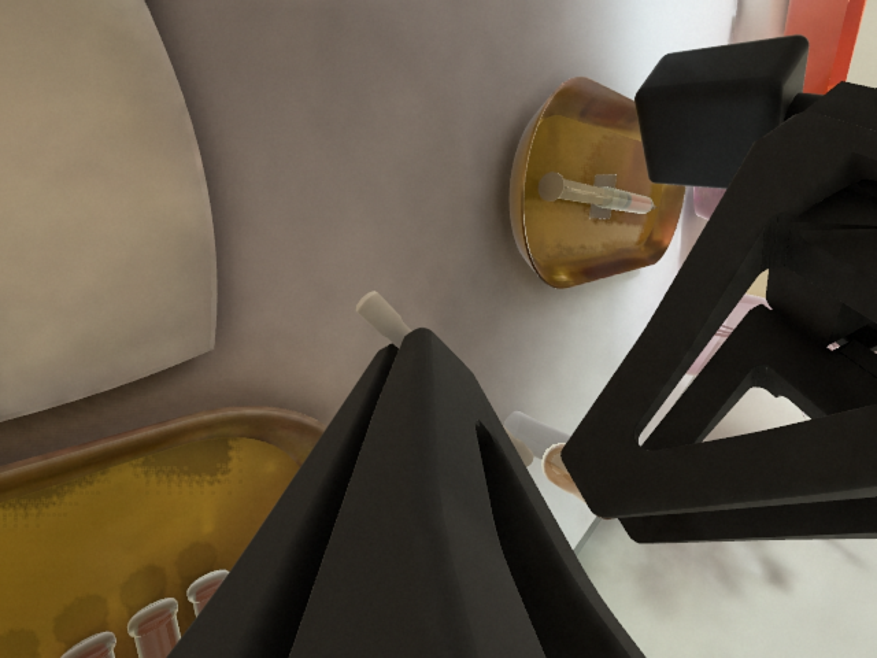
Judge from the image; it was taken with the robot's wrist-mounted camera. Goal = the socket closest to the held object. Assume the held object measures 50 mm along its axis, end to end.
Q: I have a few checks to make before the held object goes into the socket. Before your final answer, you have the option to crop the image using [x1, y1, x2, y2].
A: [480, 420, 620, 560]
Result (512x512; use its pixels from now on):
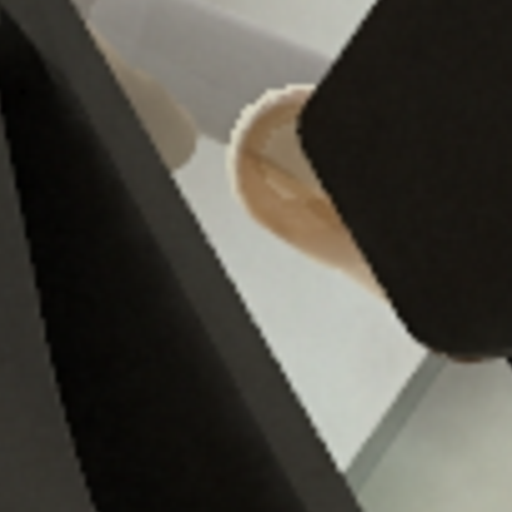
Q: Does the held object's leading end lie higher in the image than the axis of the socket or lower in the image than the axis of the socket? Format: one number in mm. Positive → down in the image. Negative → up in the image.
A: 0.8
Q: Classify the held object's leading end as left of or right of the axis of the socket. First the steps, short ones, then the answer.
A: Leading end at (164, 141), socket at (302, 161)
Gap along the axis ≈ 10.0 mm
Pushed straight in, it lands at (232, 187)
Its miss has a component of 72.7 px left
Scale that way ≈ 16.24 px/mm
Offset = 72.7 / 16.24 = 4.5 mm
Answer: left
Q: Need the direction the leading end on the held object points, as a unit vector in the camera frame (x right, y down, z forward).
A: [0.54, 0.60, 0.59]
